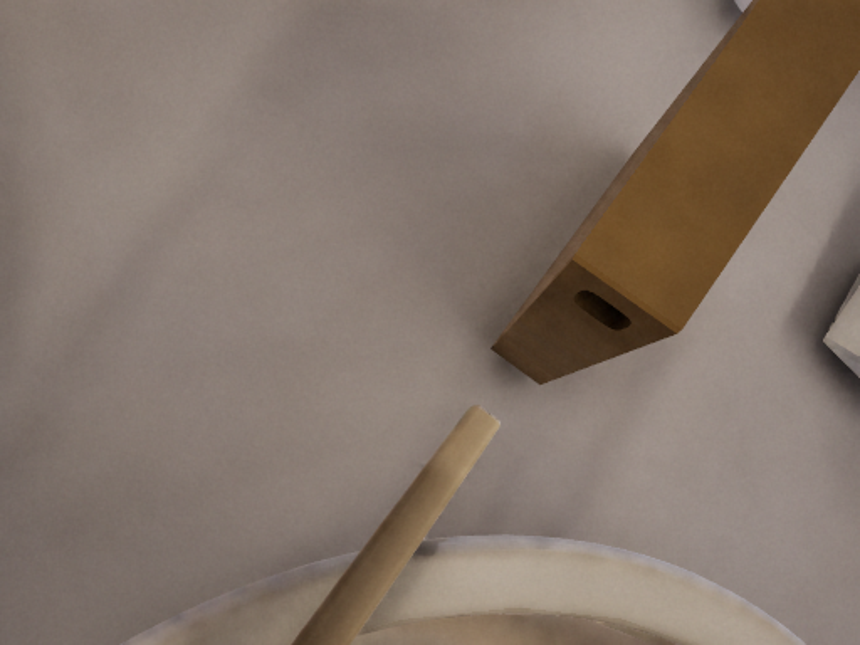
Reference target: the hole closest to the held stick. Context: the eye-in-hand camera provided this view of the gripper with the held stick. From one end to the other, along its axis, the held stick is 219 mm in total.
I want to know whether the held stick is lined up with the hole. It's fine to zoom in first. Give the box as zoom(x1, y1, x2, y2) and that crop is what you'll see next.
zoom(270, 175, 740, 645)
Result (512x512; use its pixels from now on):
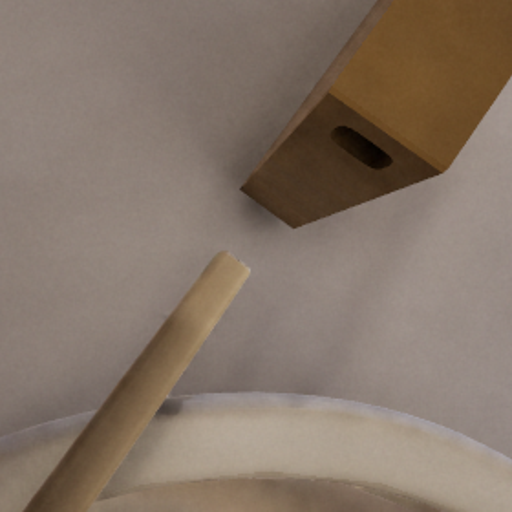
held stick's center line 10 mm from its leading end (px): [171, 349]
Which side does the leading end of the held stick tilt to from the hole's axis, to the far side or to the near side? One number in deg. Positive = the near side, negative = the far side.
-8
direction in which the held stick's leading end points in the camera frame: [0.59, -0.76, 0.28]
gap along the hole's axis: 17 mm
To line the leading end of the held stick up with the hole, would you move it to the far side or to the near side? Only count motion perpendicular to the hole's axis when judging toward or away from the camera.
far side
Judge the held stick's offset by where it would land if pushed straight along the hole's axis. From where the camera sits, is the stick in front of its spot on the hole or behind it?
in front
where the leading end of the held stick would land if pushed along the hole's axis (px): [334, 121]
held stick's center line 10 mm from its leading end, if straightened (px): [171, 349]
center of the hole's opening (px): [360, 148]
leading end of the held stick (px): [233, 262]
